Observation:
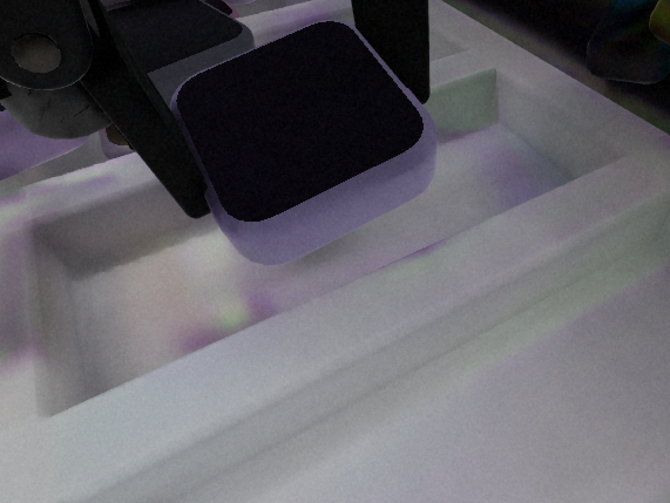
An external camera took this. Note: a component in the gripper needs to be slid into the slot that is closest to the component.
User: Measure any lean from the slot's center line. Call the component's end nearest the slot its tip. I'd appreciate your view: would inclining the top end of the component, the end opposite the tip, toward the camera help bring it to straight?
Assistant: No
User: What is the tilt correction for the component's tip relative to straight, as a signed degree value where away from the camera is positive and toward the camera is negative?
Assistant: -15°
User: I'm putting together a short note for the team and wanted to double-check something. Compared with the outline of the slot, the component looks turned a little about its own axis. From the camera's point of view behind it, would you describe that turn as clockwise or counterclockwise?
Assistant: Clockwise
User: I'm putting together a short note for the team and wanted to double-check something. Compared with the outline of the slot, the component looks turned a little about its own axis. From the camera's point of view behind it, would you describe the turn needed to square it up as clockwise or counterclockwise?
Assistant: Counterclockwise
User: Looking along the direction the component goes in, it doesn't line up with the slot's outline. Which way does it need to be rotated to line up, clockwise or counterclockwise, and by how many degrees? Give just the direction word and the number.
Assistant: counterclockwise 2
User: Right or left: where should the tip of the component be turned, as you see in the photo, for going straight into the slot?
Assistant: left
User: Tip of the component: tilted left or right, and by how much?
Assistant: Right by 6°
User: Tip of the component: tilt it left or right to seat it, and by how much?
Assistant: Left by 6°
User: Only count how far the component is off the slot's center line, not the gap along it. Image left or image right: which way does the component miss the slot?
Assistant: Image left
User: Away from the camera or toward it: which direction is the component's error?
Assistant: Away from the camera.
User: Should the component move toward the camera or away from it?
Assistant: toward
